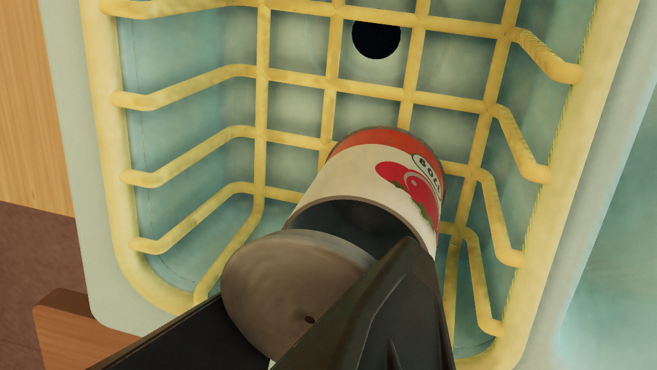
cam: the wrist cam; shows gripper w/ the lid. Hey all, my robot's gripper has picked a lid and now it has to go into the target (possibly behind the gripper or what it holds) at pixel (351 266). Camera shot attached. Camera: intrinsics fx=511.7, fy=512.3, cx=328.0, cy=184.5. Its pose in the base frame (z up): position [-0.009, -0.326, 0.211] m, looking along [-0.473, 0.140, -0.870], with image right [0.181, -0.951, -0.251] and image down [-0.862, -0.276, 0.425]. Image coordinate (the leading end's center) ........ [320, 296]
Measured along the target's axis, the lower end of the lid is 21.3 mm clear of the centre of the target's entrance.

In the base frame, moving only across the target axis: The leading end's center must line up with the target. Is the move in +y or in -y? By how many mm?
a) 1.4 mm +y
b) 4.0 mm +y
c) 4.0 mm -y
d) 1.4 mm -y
c
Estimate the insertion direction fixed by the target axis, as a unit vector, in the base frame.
[0.00, 0.00, -1.00]
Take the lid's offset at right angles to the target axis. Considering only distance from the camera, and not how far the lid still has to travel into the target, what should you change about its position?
Move it farther from the camera
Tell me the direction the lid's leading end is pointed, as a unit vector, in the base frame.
[0.16, -0.04, -0.99]
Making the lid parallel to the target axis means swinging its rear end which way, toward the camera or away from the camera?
Toward
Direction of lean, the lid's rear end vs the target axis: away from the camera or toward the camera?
Away
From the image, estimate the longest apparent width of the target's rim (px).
151
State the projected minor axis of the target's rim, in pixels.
122
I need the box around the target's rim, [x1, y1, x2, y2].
[280, 199, 428, 326]
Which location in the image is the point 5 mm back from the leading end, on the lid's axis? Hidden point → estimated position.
[313, 312]
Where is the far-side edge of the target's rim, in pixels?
[329, 319]
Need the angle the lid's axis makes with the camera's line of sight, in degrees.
50
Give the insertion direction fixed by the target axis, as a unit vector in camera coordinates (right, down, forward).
[0.25, -0.42, 0.87]
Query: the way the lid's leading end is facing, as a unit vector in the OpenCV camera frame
[0.31, -0.55, 0.78]
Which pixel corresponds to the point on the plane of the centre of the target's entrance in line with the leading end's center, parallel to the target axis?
[341, 249]
